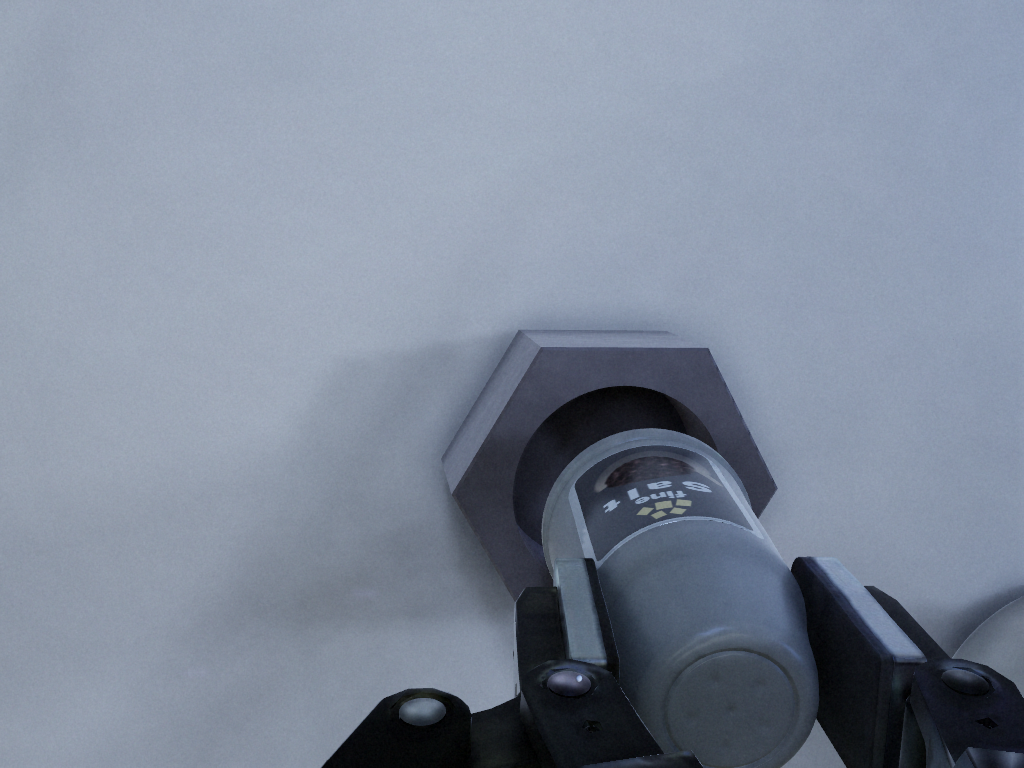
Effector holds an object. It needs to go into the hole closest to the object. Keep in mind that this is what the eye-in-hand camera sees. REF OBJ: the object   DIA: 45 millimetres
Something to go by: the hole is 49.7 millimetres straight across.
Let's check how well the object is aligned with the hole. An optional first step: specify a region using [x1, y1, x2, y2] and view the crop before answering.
[400, 198, 970, 768]
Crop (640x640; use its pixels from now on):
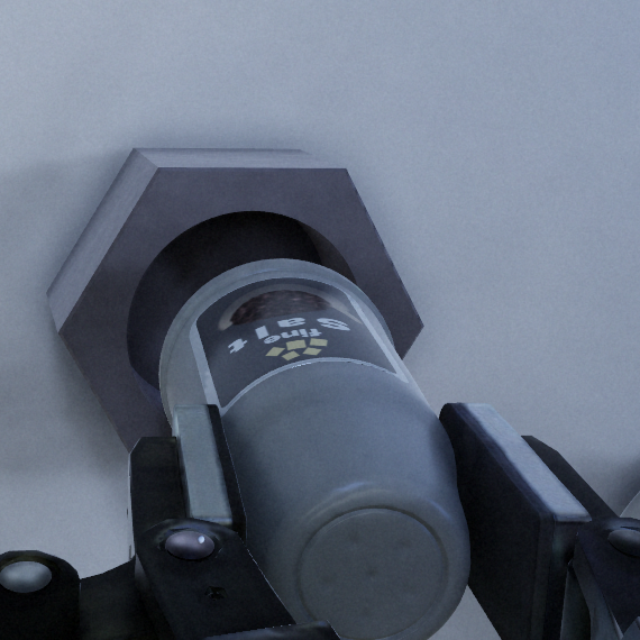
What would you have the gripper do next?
Tilt the object's rear end 6 deg right and 3 deg toward the top of the picture, pivoting on its leading end. Shift the object 2.1 mm left and 3.7 mm toward the top of the picture. Then push it straight in.
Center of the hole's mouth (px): (246, 330)
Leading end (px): (274, 368)
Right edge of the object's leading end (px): (389, 367)
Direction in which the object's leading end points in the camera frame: [-0.04, -0.23, 0.97]
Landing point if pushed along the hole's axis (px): (256, 347)
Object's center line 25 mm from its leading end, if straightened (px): (316, 415)
